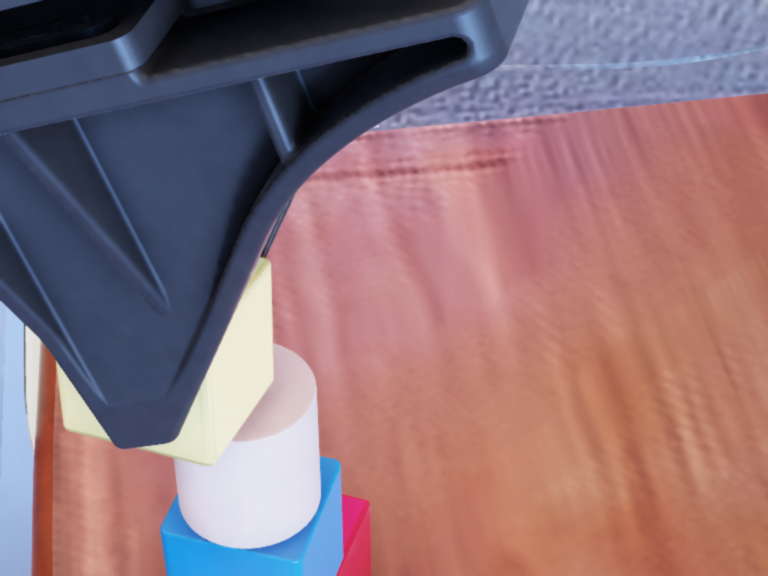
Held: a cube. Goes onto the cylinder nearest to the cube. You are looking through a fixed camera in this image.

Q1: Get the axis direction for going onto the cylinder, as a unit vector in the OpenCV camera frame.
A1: [0.01, 0.76, 0.65]

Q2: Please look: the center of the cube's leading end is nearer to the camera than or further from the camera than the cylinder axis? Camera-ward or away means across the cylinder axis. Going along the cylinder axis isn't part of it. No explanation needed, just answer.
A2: Nearer

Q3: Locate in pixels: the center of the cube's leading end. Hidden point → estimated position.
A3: (171, 404)

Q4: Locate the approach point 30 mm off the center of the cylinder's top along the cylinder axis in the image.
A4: (232, 268)

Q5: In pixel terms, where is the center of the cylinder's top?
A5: (241, 388)

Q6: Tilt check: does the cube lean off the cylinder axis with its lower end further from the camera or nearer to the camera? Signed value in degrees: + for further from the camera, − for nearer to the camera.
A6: -6

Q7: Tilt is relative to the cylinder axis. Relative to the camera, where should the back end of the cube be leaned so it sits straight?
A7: Toward the camera

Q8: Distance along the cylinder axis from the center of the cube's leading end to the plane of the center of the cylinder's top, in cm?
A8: 0.30 cm

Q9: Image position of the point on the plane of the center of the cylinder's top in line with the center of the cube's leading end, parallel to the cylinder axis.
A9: (172, 416)

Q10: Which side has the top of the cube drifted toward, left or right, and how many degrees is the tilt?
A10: Right, 2°

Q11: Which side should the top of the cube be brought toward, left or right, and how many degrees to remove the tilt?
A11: Left, 2°
